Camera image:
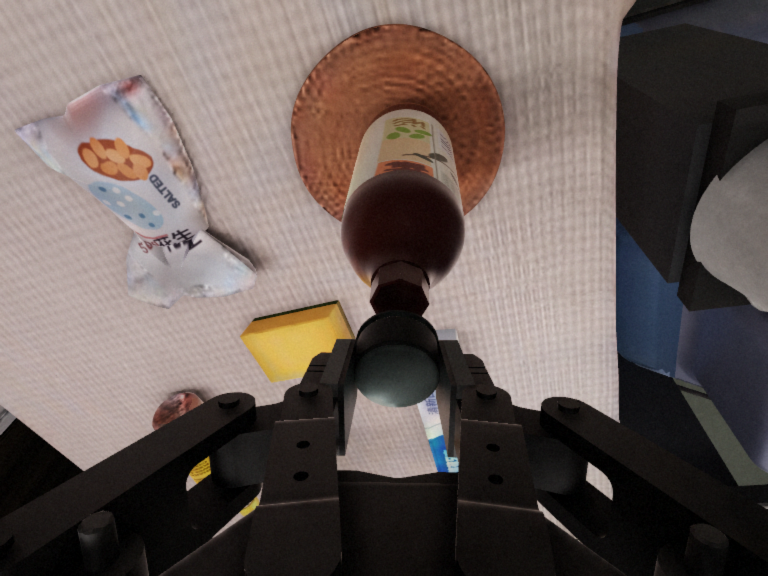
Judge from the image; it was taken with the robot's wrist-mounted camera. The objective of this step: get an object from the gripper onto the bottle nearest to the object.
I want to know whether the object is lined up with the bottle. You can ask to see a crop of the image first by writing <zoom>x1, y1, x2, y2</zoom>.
<zoom>310, 250, 480, 420</zoom>
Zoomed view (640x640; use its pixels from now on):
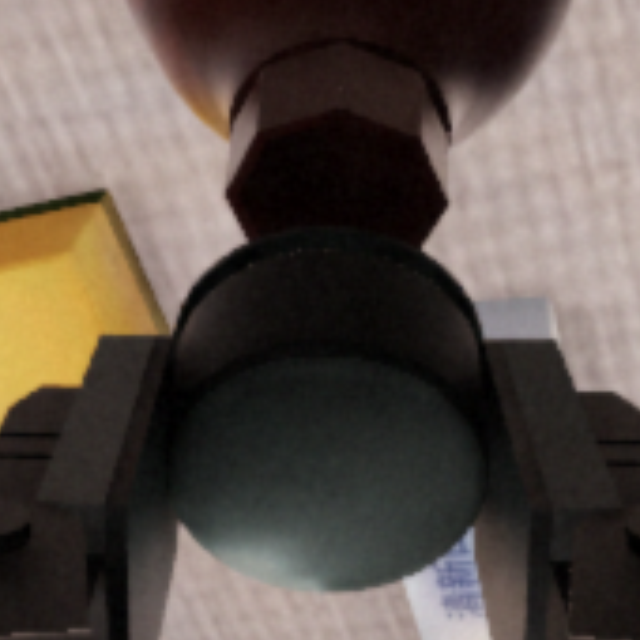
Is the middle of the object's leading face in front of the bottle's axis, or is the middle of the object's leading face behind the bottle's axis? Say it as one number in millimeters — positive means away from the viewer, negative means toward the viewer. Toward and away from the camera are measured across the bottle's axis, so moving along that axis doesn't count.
0.2
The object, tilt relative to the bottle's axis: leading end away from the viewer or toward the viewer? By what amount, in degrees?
Away, 4.6°
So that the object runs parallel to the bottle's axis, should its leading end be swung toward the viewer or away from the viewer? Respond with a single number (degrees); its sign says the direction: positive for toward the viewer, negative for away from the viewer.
4.6
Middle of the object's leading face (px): (327, 353)
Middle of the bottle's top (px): (335, 199)
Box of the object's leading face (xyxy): [173, 225, 484, 469]
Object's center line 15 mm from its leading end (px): (326, 461)
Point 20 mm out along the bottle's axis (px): (330, 326)
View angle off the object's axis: 38.8°
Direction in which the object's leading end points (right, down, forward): [0.03, -0.53, 0.85]
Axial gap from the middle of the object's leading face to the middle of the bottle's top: 23.5 mm
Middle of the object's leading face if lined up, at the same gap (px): (329, 351)
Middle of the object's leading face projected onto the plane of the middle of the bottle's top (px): (334, 200)
